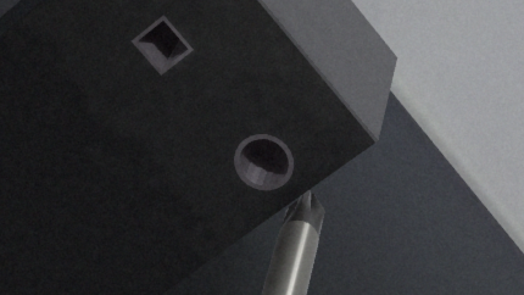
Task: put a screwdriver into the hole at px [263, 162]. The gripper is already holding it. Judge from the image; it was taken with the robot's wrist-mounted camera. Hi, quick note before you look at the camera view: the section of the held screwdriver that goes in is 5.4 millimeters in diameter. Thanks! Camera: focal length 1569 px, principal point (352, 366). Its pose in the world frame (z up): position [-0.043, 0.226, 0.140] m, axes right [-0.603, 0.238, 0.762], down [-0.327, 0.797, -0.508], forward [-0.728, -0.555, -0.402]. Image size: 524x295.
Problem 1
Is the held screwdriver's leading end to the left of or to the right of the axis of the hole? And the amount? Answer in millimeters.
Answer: Right, 7.6 mm

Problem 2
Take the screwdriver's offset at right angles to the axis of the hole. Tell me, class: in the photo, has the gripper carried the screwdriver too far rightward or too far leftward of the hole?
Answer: It has carried it too far rightward.

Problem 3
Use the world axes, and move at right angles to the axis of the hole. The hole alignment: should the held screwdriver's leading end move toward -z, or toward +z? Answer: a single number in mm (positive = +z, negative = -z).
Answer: -6.4

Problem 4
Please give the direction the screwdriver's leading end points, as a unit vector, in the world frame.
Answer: [-0.49, -0.87, 0.00]

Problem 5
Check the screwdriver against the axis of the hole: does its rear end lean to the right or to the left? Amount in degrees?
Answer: Right, 1.1°

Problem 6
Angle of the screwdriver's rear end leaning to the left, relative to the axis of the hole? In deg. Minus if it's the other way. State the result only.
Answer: -1.1

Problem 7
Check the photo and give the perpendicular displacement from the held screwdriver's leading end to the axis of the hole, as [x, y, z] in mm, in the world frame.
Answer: [4.3, -2.6, -6.4]

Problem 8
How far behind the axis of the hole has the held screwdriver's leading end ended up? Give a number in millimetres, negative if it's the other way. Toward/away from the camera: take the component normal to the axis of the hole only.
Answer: -2.8

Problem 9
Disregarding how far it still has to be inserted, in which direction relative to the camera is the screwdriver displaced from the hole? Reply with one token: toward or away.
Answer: toward

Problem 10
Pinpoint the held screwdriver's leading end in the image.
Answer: (309, 194)

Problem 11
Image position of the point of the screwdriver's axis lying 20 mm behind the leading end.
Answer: (291, 263)

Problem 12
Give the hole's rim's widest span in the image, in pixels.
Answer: 50 px

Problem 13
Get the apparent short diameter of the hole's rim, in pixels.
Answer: 46 px

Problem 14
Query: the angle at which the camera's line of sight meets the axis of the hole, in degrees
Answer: 25.5°

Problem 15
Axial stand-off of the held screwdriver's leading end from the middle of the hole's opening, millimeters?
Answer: 10.7 mm

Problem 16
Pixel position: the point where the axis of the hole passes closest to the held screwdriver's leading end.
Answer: (252, 193)

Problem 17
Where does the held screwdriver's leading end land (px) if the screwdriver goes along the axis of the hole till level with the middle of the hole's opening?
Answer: (319, 163)
